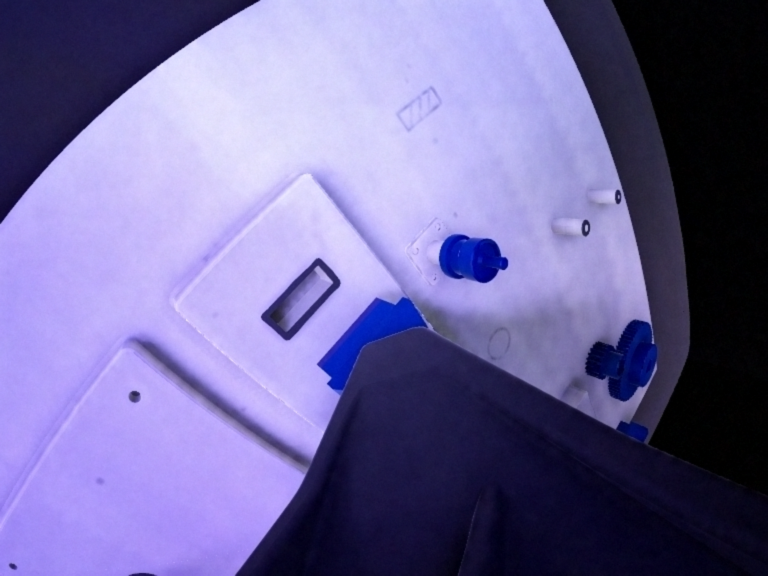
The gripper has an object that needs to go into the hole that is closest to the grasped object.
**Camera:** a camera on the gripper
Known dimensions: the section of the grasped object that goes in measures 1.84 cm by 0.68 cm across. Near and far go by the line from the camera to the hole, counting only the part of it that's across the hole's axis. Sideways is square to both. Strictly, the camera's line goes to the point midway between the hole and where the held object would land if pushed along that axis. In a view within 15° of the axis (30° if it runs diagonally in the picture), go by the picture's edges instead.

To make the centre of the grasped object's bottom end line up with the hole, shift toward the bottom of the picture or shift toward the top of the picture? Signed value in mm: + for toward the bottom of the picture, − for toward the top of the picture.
-1.6

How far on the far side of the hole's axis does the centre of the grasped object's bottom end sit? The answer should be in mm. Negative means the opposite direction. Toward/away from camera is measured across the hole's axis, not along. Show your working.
Leading end at [356, 340], hole at [302, 299]
Gap along the axis ≈ 30.6 mm
Pushed straight in, it lands at [306, 308]
Its miss has a component of 7.5 px to the far side
Scale that way ≈ 3.35 px/mm
Offset = 7.5 / 3.35 = 2.2 mm
Answer: 2.2

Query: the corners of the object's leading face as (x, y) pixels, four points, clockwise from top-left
[376, 297], [393, 317], [337, 382], [316, 364]

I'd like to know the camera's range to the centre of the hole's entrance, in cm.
10.6 cm

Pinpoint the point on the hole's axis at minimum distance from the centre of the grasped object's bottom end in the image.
[352, 328]
